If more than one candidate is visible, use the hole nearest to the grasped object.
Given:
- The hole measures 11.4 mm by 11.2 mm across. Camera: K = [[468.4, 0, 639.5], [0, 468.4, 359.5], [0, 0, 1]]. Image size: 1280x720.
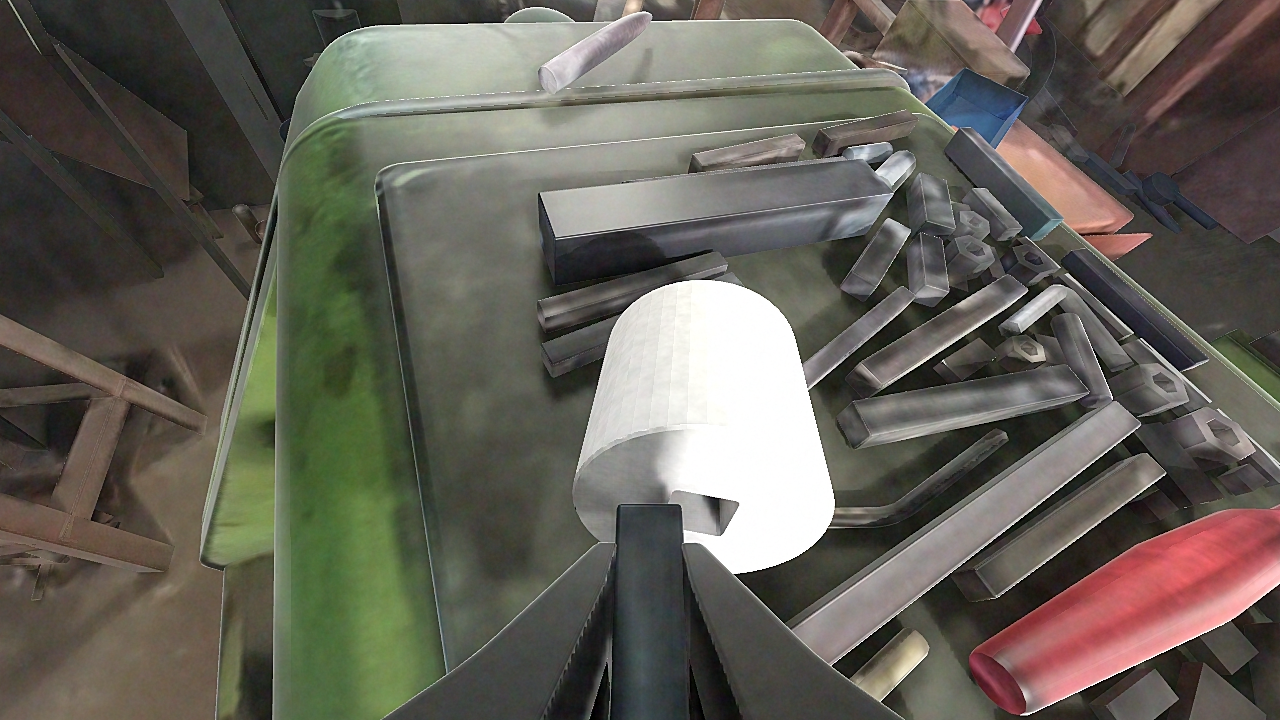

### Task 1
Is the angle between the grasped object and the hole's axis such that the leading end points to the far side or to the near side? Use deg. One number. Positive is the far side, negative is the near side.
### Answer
-12.9

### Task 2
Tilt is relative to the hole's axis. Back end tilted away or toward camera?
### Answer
away

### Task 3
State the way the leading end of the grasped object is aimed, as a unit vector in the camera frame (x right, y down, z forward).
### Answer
[0.01, -0.80, 0.60]

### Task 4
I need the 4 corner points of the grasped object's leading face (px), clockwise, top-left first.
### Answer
(616,501), (682,501), (679,523), (619,523)

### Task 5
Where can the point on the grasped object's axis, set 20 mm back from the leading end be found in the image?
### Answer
(650,665)

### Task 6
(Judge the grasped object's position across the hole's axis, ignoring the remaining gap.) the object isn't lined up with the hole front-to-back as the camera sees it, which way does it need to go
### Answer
back, away from the camera

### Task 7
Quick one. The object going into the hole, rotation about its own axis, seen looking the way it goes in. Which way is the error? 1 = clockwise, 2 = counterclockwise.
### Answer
2

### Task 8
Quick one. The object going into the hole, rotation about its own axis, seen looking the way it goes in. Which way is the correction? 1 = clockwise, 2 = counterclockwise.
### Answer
1

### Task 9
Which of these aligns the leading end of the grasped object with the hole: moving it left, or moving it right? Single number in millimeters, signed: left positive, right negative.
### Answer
-8.0

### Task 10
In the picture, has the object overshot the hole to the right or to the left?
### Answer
It has overshot to the left.

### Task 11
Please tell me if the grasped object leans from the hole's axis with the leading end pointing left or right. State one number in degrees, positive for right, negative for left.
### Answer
-5.0

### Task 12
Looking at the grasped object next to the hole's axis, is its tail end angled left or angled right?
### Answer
right

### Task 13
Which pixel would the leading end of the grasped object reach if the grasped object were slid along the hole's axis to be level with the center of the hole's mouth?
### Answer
(651,492)

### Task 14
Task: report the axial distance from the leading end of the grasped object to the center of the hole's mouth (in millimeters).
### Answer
3.8 mm

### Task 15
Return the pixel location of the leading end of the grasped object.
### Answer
(649,513)

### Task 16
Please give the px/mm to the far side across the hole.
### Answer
3.3

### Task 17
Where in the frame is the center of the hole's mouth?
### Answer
(698,514)

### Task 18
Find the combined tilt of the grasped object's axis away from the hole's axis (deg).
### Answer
13.8°
